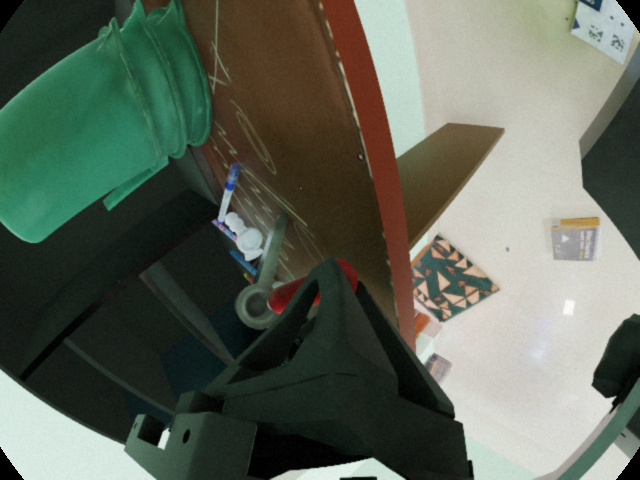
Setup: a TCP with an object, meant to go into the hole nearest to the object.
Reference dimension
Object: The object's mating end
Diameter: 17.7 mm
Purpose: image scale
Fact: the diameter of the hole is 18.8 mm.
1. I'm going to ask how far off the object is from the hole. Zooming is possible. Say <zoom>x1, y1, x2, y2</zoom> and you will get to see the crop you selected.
<zoom>220, 260, 320, 360</zoom>
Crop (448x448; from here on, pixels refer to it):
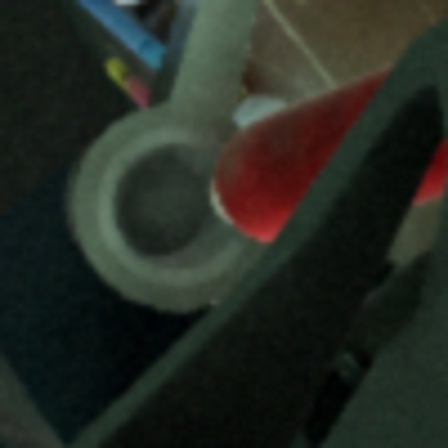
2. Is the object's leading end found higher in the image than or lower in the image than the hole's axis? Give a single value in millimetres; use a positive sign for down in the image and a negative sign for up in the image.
-2
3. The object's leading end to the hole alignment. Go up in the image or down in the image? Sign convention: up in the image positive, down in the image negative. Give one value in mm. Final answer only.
-2
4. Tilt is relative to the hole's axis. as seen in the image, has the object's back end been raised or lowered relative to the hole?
it's been raised.
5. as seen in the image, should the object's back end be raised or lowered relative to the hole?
it should be lowered.
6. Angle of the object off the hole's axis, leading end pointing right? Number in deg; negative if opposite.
-23
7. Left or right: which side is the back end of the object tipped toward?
Right
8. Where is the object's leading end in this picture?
(234, 194)
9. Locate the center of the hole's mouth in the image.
(176, 206)
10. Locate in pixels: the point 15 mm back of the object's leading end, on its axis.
(294, 174)
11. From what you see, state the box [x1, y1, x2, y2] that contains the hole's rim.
[113, 143, 239, 270]
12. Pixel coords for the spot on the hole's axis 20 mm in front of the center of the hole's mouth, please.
(194, 209)
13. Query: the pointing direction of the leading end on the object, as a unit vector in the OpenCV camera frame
[-0.68, 0.37, 0.64]
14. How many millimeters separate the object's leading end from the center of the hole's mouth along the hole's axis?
Hard to tell when looking along the axis: roughly 0 to 18 mm. A look from the side would settle it.
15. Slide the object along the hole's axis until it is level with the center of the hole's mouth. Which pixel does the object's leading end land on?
(229, 194)
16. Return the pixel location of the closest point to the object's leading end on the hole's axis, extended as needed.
(180, 207)
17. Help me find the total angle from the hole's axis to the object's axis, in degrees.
27°
